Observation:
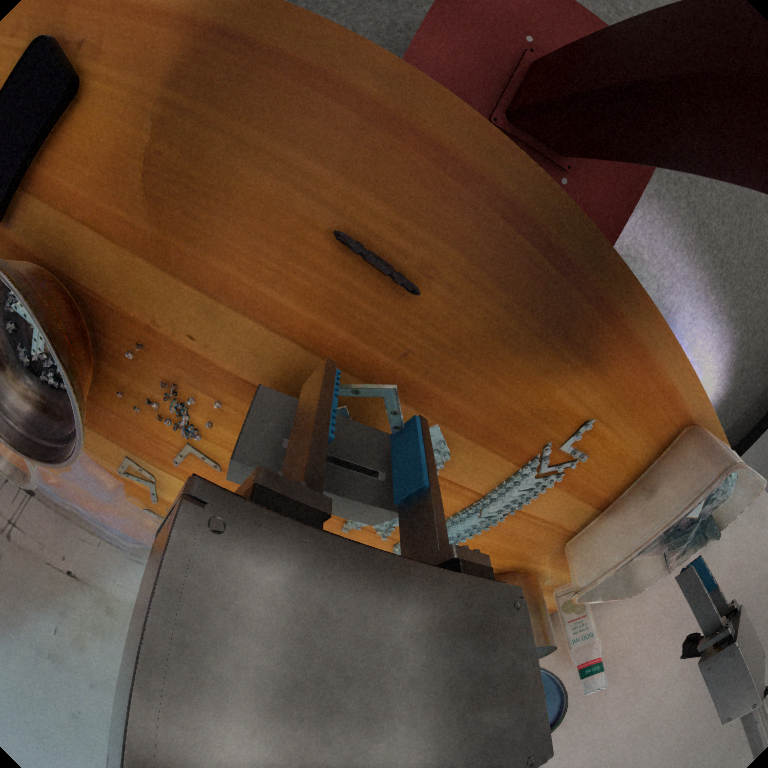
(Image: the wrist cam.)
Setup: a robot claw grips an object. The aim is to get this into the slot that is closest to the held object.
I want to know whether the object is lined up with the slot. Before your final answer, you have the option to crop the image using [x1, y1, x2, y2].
[260, 360, 420, 520]
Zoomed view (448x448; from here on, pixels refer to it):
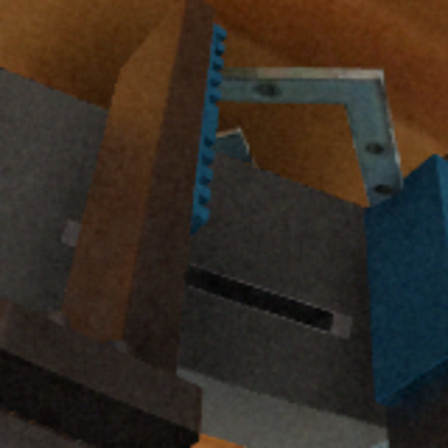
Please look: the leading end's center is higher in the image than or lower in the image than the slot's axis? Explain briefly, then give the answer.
Leading end at (270, 153), slot at (212, 282)
Gap along the axis ≈ 19.9 mm
Pushed straight in, it lands at (234, 191)
Its miss has a component of 94.7 px toward the top of the picture
Scale that way ≈ 4.52 px/mm
Offset = 94.7 / 4.52 = 21.0 mm
So: Higher
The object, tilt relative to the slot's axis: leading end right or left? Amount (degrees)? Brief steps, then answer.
Leading end at (270, 153)
30 mm back along its center line: (364, 86)
If it were straight, that would be at (338, 81)
The difference has a component of 28.3 px right
At about 5.4 px/mm, that's 28.3 / 5.4 = 5.2 mm
Its back end leans asin(5.2 / 30) = 10° that way, so its leading end points left
So: Left, 10 deg
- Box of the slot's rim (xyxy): [82, 228, 333, 332]
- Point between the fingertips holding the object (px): (301, 124)
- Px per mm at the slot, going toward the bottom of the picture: 4.7
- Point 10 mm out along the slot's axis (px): (229, 267)
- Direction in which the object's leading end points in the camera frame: [-0.59, 0.44, 0.68]
